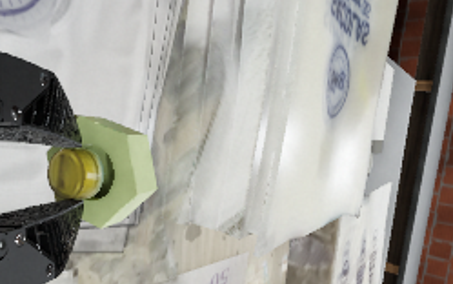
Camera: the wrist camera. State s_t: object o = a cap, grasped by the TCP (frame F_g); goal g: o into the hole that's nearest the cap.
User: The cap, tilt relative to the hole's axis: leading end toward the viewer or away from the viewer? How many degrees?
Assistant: 4.5 degrees toward
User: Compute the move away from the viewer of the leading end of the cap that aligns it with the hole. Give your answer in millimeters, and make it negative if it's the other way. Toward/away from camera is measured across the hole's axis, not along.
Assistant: -1.7
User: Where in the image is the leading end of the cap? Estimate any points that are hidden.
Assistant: [83, 173]
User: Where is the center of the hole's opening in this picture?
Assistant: [89, 172]
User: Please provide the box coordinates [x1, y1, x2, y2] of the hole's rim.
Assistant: [66, 143, 114, 200]
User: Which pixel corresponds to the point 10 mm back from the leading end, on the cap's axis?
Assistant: [70, 174]
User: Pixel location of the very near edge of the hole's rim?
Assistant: [113, 169]
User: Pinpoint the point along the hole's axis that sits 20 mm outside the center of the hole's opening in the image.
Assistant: [65, 176]
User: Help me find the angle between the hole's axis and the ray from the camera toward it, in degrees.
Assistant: 37.1
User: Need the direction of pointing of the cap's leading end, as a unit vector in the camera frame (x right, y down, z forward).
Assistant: [0.42, -0.03, 0.91]
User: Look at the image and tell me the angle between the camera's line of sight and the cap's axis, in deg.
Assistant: 42.6
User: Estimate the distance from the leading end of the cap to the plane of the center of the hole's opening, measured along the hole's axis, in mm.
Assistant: 2.9
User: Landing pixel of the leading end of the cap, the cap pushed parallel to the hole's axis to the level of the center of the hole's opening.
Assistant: [87, 173]
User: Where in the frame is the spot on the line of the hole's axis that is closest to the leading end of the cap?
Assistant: [86, 173]
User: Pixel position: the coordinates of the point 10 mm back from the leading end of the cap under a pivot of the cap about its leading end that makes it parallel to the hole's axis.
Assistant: [71, 175]
